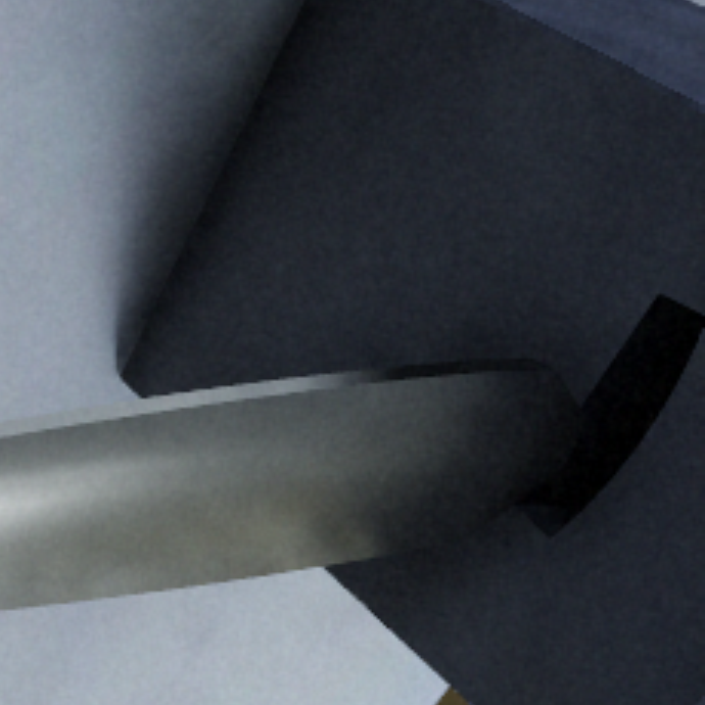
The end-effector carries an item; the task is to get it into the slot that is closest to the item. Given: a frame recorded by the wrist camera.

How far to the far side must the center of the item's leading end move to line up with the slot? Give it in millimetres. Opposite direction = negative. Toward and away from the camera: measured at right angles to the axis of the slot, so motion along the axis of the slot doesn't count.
-1

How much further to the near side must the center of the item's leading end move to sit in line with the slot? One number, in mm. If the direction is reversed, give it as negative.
1

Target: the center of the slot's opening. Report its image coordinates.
(611, 423)

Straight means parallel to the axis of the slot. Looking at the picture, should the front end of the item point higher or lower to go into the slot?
lower

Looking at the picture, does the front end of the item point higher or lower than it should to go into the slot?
higher

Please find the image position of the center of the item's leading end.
(560, 445)

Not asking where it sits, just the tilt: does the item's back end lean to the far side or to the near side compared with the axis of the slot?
far side

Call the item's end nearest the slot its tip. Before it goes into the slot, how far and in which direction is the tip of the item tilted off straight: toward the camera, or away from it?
5° toward the camera

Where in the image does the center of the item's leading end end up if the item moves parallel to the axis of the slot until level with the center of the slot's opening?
(591, 446)

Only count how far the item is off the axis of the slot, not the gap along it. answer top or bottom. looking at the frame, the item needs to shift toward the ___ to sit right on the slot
top

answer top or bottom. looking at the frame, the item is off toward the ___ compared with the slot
bottom

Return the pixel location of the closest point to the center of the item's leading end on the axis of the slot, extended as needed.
(580, 421)

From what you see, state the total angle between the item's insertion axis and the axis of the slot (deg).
9
